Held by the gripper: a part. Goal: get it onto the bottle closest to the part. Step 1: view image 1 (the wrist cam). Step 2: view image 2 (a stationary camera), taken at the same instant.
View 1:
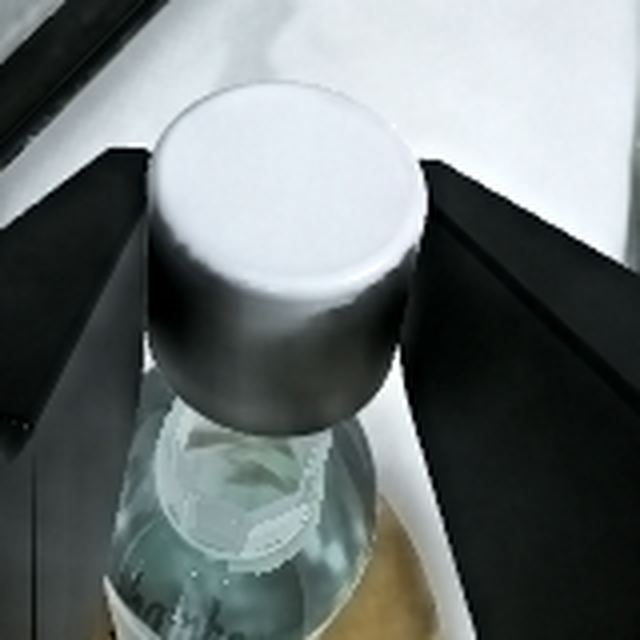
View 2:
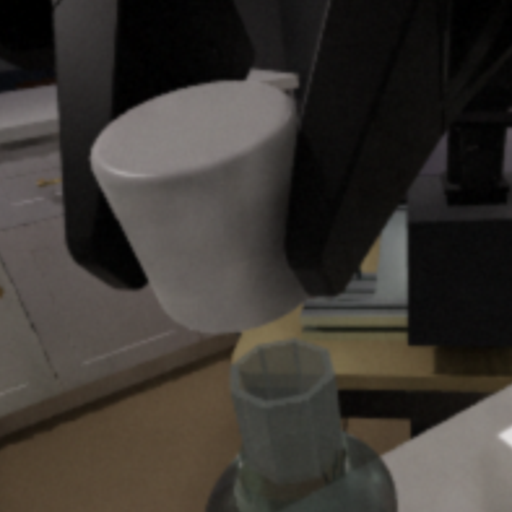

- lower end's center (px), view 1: [270, 323]
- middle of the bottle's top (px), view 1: [247, 434]
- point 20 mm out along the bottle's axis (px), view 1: [260, 377]
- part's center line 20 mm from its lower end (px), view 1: [285, 182]
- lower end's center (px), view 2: [243, 270]
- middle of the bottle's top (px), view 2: [281, 369]
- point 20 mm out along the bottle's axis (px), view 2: [261, 260]
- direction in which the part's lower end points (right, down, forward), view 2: [0.15, 0.69, 0.70]
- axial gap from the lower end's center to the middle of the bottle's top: 20.8 mm
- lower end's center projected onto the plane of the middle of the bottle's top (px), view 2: [266, 388]
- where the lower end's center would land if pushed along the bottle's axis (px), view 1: [255, 389]
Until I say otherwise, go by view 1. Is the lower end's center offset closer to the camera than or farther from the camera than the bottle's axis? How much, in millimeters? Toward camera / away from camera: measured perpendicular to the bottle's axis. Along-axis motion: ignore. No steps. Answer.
farther, 4.8 mm
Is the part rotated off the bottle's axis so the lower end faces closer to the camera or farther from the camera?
closer
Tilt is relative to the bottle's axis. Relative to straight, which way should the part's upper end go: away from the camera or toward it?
Its upper end should go toward the camera.
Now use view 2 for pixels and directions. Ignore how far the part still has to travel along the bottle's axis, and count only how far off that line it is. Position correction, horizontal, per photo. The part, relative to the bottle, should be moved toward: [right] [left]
Right
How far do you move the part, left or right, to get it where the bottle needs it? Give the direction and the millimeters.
2.8 mm right
